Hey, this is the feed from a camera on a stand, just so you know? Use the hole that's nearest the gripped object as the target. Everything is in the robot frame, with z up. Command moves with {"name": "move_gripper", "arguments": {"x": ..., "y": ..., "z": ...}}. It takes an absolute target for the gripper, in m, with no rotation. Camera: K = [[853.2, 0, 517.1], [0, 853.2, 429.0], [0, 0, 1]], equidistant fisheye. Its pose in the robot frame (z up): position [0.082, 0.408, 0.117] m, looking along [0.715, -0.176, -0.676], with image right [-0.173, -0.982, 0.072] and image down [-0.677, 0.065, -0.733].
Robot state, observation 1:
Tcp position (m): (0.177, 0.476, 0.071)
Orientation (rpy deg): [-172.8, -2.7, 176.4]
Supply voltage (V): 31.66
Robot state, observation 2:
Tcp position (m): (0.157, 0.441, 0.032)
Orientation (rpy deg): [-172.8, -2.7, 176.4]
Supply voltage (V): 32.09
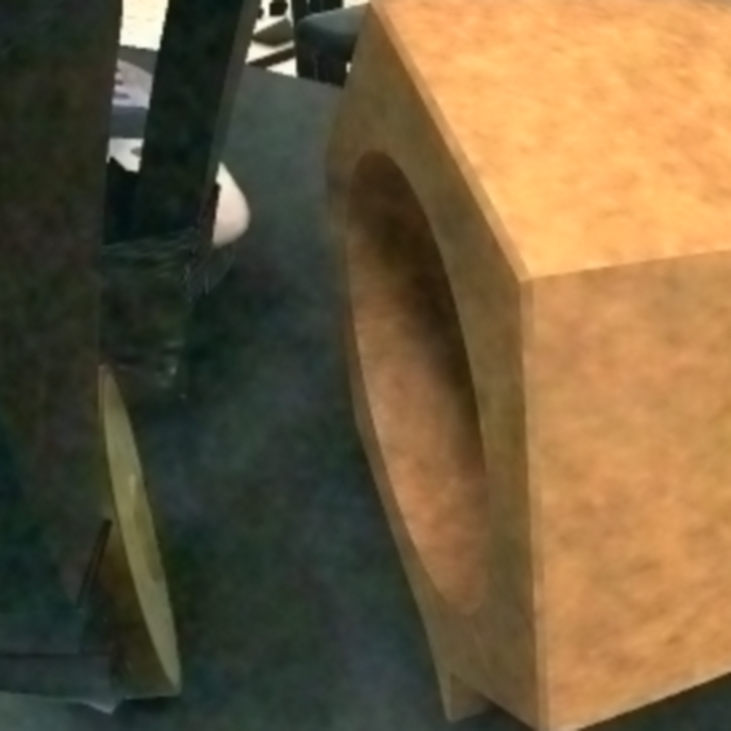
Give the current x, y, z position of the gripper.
(0.157, 0.441, 0.032)

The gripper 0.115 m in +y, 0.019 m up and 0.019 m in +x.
{"name": "move_gripper", "arguments": {"x": 0.176, "y": 0.556, "z": 0.051}}

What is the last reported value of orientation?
[-172.8, -2.7, 176.4]
